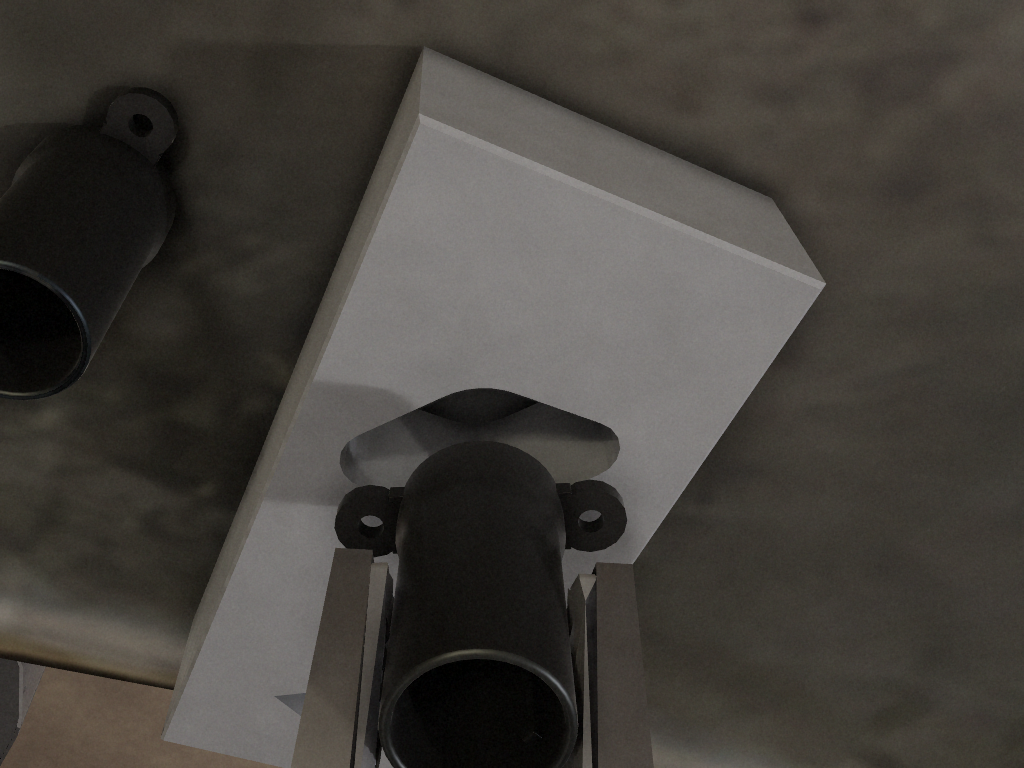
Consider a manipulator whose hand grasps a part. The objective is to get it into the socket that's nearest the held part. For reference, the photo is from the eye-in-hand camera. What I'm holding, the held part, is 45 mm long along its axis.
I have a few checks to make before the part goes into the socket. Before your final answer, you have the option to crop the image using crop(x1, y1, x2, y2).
crop(140, 178, 730, 768)
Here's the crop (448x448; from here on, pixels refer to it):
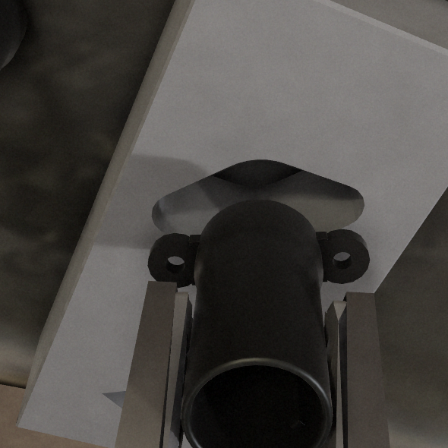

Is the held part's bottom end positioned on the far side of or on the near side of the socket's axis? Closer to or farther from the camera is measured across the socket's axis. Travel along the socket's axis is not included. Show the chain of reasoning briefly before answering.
Leading end at (259, 254), socket at (258, 210)
Gap along the axis ≈ 16.4 mm
Pushed straight in, it lands at (257, 203)
Its miss has a component of 7.9 px to the near side
Scale that way ≈ 3.79 px/mm
Offset = 7.9 / 3.79 = 2.1 mm
=> near side

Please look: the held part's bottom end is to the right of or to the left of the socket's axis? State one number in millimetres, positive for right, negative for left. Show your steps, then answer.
Leading end at (259, 254), socket at (258, 210)
Gap along the axis ≈ 16.4 mm
Pushed straight in, it lands at (257, 203)
Its miss has a component of 1.0 px left
Scale that way ≈ 4.76 px/mm
Offset = 1.0 / 4.76 = 0.2 mm
=> -0.2

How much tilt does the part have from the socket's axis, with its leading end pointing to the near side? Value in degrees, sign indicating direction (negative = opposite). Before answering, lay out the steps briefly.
Leading end at (259, 254)
30 mm back along its center line: (257, 353)
If it were straight, that would be at (263, 377)
The difference has a component of 22.0 px to the near side
At about 4.3 px/mm, that's 22.0 / 4.3 = 5.1 mm
Its tail end leans asin(5.1 / 30) = 10° that way, so its leading end points to the far side
=> -10

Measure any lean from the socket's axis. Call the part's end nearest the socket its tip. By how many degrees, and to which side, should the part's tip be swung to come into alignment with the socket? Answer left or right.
2 degrees, left

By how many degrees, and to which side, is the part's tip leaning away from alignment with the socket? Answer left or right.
2 degrees, right

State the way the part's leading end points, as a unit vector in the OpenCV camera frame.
[-0.02, -0.41, 0.91]

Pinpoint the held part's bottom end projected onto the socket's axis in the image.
(260, 262)
